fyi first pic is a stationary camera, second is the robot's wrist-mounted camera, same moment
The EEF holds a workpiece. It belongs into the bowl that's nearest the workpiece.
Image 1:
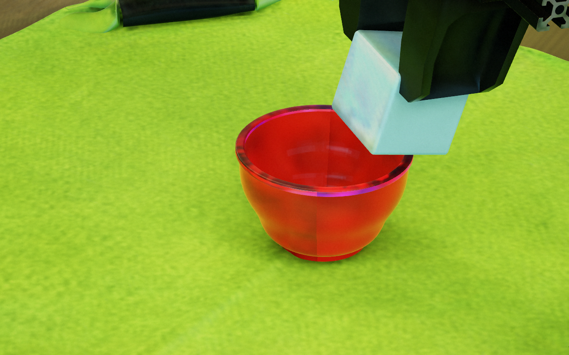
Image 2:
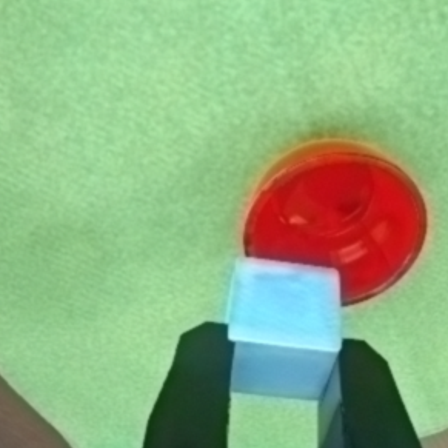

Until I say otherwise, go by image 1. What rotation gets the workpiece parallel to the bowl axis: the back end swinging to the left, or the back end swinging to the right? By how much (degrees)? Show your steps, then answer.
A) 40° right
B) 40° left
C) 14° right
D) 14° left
Leading end at (388,131)
10 mm back along its center line: (399,98)
If it were straight, that would be at (390,97)
The difference has a component of 9.5 px to the right
At about 3.91 px/mm, that's 9.5 / 3.91 = 2.4 mm
Its back end leans asin(2.4 / 10) = 14° that way, so its leading end points to the left
Answer: D
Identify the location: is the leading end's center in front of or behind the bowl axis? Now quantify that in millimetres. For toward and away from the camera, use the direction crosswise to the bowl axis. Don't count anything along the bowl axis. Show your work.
Image 1: leading end at (388,131), bowl at (324,145)
Image 2: leading end at (280,291), bowl at (337,238)
Let g be the gap along the axis, d the offset away from image 1's camera, and s the offset to the right in image 1
s ≈ 16.5 mm
In image 1 it looks 4.2 mm out along the axis: 0.87 g + 0.48 d - 0.01 s = 4.2
In image 2 it looks -17.3 mm across the axis (right is positive): 0.57 d - 0.82 s = -17.3
Solving: g = 8.7 mm, d = -6.6 mm
Answer: in front, 6.6 mm
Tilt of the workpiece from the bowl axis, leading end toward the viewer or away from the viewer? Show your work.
If it were straight, the workpiece would be seen about 62° from end-on
It's seen about 64° from end-on
Its back end leans 64 - 62 = 2° away from the viewer, so its leading end points toward the viewer
Answer: toward
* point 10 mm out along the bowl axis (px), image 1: (325,112)
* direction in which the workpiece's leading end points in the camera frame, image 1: [-0.26, 0.84, 0.47]
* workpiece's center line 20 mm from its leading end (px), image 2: (277,360)
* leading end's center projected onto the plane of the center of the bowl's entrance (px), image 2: (276,270)
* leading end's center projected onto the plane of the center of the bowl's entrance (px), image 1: (386,160)
